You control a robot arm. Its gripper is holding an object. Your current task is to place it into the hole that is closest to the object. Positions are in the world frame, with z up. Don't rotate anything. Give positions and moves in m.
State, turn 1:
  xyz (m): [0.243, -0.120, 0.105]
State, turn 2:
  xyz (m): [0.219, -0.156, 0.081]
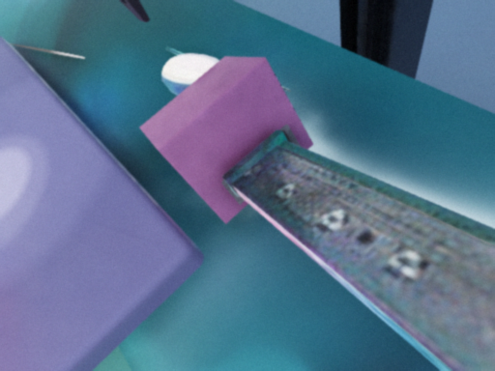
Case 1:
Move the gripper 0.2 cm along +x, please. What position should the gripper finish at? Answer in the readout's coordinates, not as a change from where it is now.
[0.221, -0.156, 0.081]
